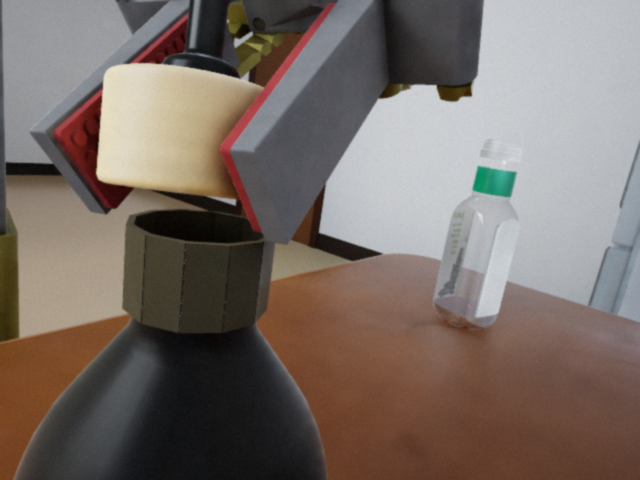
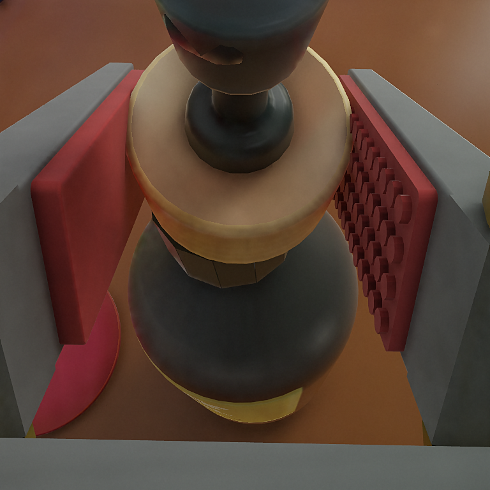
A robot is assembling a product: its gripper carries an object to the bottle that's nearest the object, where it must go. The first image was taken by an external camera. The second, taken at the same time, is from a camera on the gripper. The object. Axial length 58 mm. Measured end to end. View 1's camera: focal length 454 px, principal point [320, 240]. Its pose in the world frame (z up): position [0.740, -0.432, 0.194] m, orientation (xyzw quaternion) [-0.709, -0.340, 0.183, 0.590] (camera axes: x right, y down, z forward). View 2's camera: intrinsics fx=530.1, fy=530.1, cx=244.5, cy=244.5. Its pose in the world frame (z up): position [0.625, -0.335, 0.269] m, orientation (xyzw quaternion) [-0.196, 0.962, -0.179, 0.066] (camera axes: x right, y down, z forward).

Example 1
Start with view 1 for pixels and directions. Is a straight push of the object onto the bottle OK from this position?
Not yet. Swing the object's tail end 9° towards the camera, pivoting on its leading end. Shift the object 3.3 mm right and 2.0 mm towards the camera. Then push it straight on.
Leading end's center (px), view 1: [190, 192]
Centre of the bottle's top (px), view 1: [204, 224]
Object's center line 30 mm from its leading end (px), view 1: [204, 51]
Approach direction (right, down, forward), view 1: [-0.14, 0.96, 0.24]
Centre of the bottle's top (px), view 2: [222, 190]
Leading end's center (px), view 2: [238, 174]
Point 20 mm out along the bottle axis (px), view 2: [211, 138]
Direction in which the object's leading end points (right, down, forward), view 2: [-0.02, 0.24, 0.97]
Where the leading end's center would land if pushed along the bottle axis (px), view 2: [240, 189]
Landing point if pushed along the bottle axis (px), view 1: [188, 221]
